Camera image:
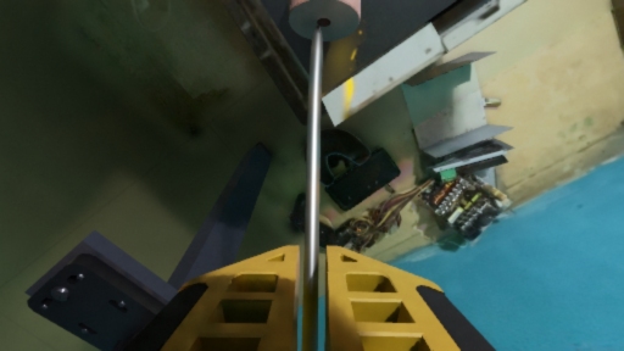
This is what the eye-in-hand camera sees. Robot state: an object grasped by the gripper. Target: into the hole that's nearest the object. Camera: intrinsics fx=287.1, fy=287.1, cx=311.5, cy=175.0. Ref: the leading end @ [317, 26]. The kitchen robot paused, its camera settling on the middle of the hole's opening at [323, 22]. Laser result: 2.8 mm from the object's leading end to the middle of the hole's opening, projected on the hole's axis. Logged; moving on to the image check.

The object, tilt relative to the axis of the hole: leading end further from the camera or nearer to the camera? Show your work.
If it were straight, the object would be seen about 59° from end-on
It's seen about 46° from end-on
Its back end leans 59 - 46 = 13° nearer to the camera, so its leading end points further from the camera
Answer: further

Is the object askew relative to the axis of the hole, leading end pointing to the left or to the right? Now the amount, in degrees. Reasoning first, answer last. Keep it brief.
Leading end at [317, 26]
50 mm back along its center line: [315, 138]
If it were straight, that would be at [313, 146]
The difference has a component of 2.1 px to the right
At about 2.62 px/mm, that's 2.1 / 2.62 = 0.8 mm
Its back end leans asin(0.8 / 50) = 1° that way, so its leading end points to the left
Answer: left, 1°

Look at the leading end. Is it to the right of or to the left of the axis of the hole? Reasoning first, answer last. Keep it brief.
Leading end at [317, 26], hole at [323, 22]
Gap along the axis ≈ 2.8 mm
Pushed straight in, it lands at [318, 20]
Its miss has a component of 5.7 px to the left
Scale that way ≈ 2.4 px/mm
Offset = 5.7 / 2.4 = 2.4 mm
Answer: left

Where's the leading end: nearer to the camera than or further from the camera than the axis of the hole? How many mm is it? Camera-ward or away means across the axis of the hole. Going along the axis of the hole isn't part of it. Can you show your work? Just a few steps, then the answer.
Leading end at [317, 26], hole at [323, 22]
Gap along the axis ≈ 2.8 mm
Pushed straight in, it lands at [318, 20]
Its miss has a component of 2.3 px nearer to the camera
Scale that way ≈ 1.46 px/mm
Offset = 2.3 / 1.46 = 1.6 mm
Answer: nearer, 1.6 mm

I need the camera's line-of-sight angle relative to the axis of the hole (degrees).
58°

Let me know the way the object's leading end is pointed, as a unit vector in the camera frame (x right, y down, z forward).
[0.03, -0.96, 0.28]

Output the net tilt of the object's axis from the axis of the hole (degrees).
12°
